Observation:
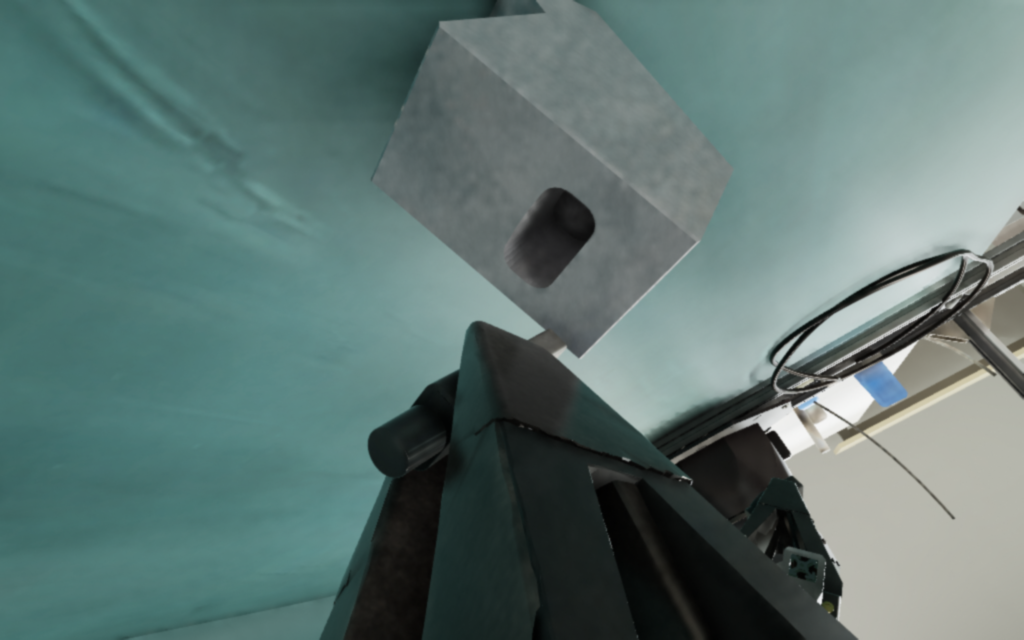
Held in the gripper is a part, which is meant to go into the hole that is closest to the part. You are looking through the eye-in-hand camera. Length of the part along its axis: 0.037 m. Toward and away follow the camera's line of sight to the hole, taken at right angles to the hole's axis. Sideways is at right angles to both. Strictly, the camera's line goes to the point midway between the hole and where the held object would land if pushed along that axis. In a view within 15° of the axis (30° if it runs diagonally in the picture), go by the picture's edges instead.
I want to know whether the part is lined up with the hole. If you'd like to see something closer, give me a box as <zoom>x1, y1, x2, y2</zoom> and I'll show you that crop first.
<zoom>180, 90, 730, 640</zoom>
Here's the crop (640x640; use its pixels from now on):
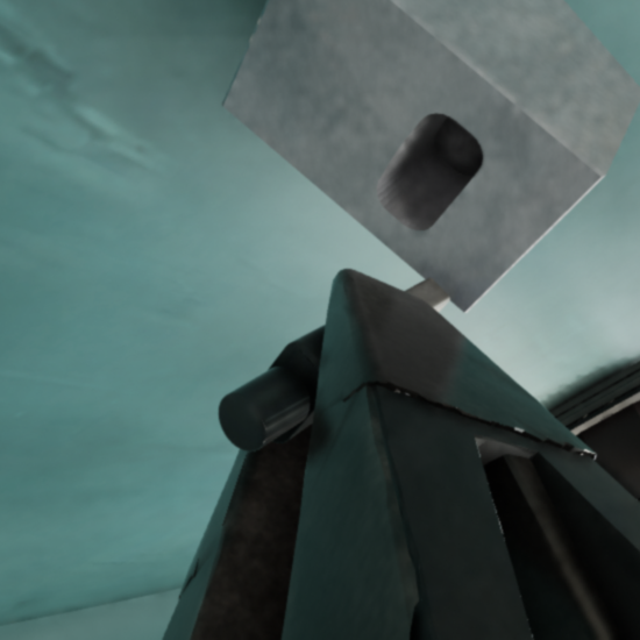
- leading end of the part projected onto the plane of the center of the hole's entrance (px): [424, 303]
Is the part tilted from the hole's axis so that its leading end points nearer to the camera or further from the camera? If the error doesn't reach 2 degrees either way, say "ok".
further
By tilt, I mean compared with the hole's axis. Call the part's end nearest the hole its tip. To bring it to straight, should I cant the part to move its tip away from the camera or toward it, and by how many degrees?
Tip toward the camera, 6°
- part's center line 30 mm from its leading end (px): [284, 395]
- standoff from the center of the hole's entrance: 2.9 mm
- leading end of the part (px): [417, 313]
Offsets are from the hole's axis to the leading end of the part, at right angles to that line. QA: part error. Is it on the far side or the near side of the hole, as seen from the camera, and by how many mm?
Far side, 16.9 mm
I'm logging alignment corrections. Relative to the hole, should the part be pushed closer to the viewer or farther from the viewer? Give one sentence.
It should be pushed closer to the viewer.
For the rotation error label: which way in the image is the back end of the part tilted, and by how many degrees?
Left, 12°
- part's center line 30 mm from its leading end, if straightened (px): [312, 452]
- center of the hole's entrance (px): [426, 174]
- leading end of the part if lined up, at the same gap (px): [418, 182]
